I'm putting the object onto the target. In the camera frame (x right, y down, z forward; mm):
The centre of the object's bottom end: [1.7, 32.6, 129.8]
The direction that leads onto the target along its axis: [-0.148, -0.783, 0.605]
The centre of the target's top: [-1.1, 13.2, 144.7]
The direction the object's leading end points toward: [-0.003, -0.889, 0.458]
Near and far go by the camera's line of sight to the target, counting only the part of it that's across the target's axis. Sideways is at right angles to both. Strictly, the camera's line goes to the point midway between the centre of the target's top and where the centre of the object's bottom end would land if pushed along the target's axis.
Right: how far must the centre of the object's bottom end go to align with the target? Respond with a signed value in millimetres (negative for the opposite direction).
+1
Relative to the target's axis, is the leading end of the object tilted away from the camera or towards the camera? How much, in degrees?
towards, 9.9°
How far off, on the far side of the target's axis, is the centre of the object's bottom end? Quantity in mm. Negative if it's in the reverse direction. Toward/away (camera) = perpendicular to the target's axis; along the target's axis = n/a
0
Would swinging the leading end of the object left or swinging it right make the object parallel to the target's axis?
left
